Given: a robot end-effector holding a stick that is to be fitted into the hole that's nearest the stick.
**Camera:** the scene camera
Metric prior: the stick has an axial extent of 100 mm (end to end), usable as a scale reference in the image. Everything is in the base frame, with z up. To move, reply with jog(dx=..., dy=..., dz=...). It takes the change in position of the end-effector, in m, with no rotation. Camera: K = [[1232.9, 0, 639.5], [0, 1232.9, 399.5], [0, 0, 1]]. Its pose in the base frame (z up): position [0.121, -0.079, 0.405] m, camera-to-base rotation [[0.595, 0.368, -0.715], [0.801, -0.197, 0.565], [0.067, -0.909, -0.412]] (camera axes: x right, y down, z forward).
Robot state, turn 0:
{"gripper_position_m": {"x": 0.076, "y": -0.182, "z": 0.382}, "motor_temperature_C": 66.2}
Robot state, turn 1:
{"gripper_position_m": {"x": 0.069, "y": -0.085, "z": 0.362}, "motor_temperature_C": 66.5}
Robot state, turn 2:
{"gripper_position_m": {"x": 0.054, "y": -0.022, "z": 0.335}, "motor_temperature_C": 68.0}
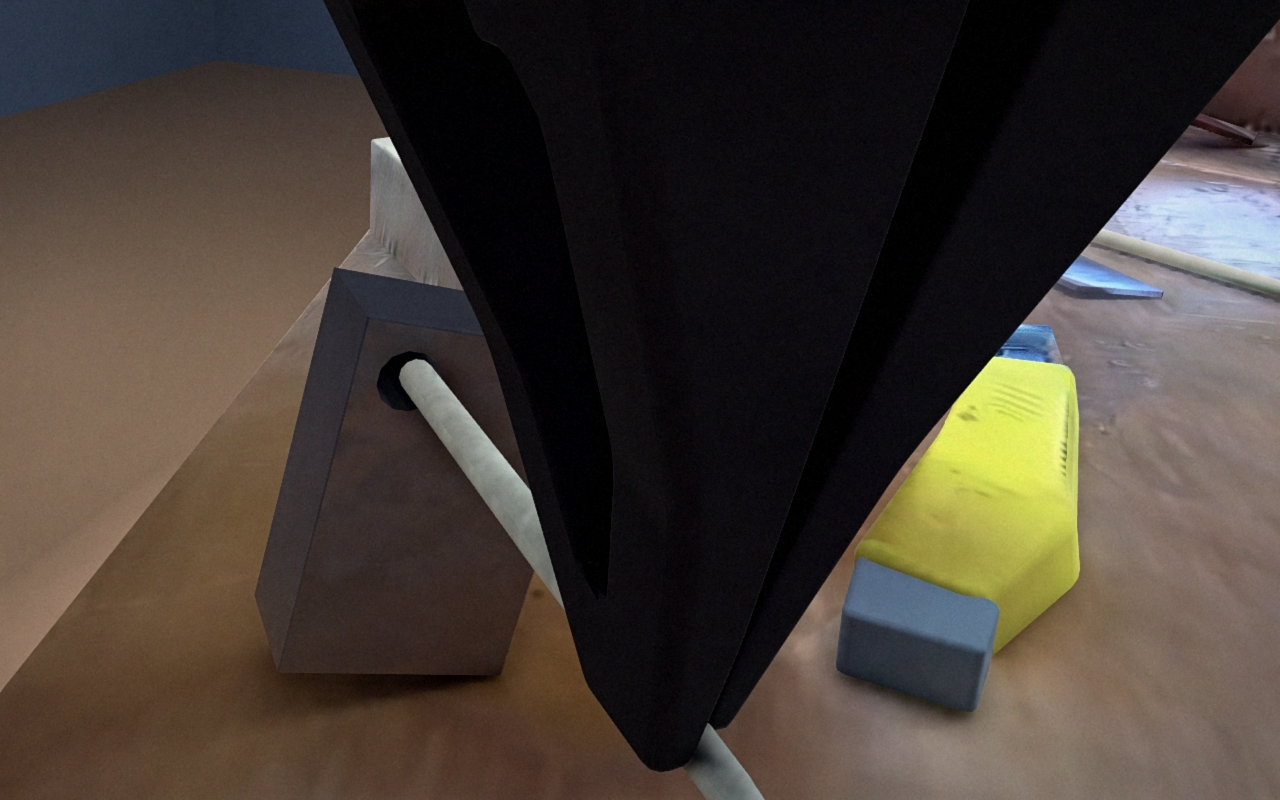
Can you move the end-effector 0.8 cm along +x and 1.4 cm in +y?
jog(dx=0.008, dy=0.014, dz=0.000)
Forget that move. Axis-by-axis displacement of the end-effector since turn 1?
{"x": -0.015, "y": 0.063, "z": -0.027}
